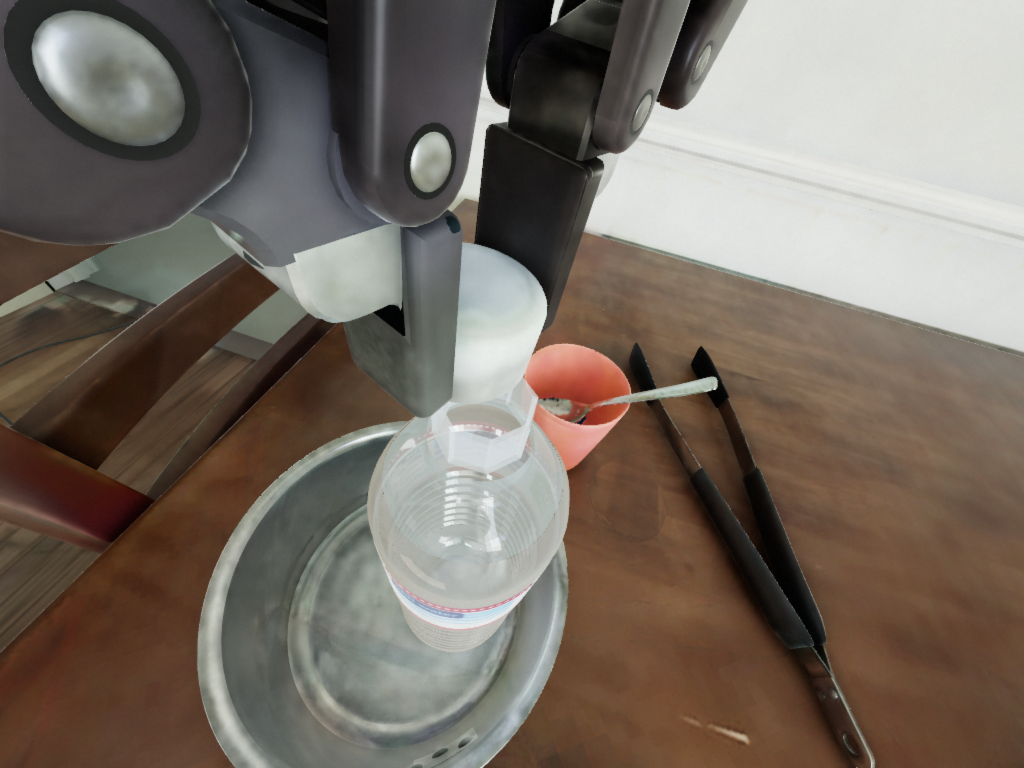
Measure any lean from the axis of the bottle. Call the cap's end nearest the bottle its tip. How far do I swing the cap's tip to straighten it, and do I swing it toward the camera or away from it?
3.7°, toward the camera
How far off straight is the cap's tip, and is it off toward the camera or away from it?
3.7°, away from the camera
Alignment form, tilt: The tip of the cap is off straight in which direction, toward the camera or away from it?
The tip is off straight by 3.7° away from the camera.
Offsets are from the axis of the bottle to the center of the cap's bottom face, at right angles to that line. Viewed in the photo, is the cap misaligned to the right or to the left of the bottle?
Left
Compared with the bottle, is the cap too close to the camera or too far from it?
Too far
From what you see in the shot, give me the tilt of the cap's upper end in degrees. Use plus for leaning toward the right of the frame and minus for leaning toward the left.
5.1°
